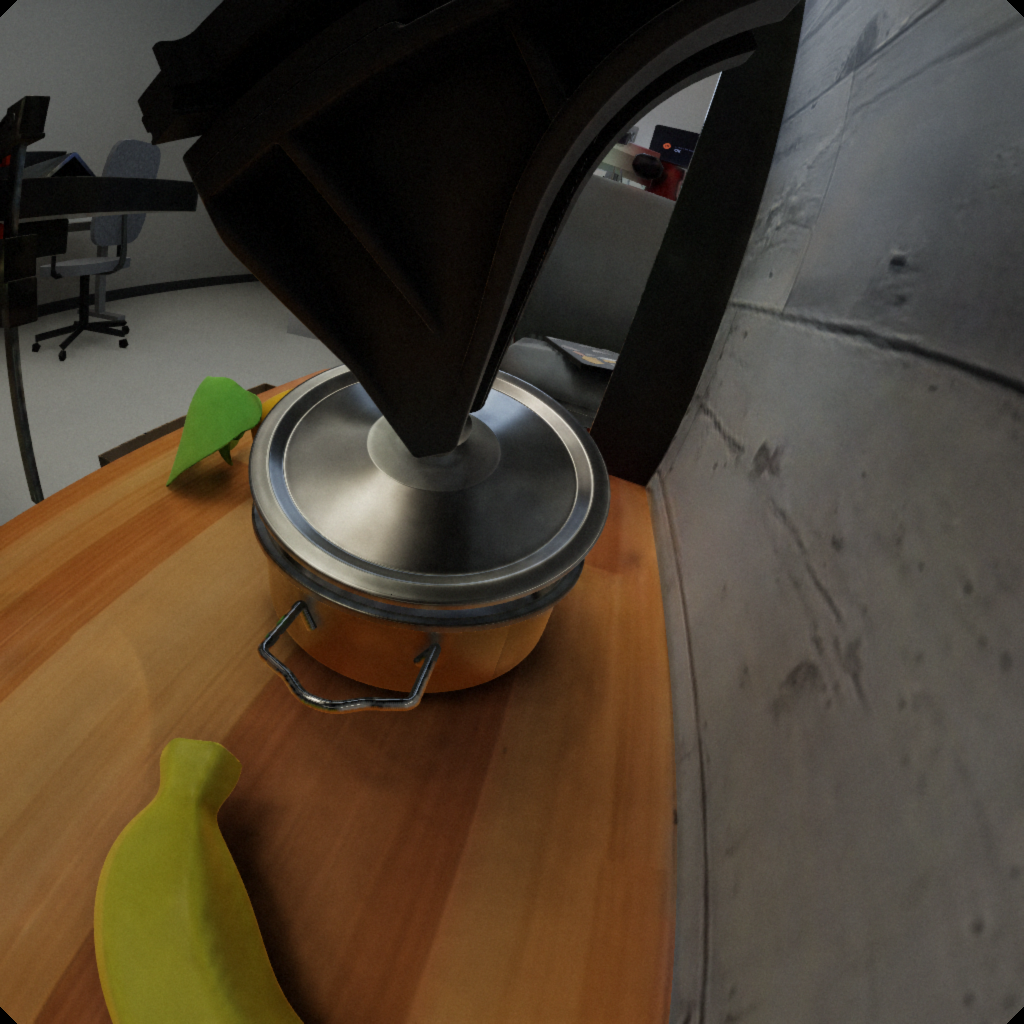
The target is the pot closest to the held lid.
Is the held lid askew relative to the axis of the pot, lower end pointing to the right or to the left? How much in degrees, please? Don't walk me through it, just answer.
right, 2°
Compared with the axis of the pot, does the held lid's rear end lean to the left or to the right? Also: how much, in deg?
left, 2°
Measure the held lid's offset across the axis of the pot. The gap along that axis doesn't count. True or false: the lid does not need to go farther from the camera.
False
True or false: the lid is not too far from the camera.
True
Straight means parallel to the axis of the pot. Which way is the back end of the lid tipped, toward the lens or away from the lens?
Toward the lens
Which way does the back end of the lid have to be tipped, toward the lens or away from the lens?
Away from the lens
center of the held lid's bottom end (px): [433, 454]
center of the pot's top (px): [422, 506]
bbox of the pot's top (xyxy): [251, 437, 586, 626]
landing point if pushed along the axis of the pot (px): [423, 509]
